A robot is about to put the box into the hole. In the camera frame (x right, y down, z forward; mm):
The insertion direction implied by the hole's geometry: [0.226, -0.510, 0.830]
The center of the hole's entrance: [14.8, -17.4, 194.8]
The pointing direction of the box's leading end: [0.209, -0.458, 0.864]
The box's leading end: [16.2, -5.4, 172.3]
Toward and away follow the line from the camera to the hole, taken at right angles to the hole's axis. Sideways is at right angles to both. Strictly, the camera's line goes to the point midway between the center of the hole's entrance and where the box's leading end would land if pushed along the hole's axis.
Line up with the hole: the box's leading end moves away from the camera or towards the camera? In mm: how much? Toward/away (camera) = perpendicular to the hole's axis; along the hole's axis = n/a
3.2 mm away
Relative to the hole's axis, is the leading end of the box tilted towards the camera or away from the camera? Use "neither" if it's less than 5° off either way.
neither
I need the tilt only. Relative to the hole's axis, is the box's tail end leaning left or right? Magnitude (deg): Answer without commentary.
0°
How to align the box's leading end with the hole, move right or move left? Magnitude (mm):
6.5 mm left
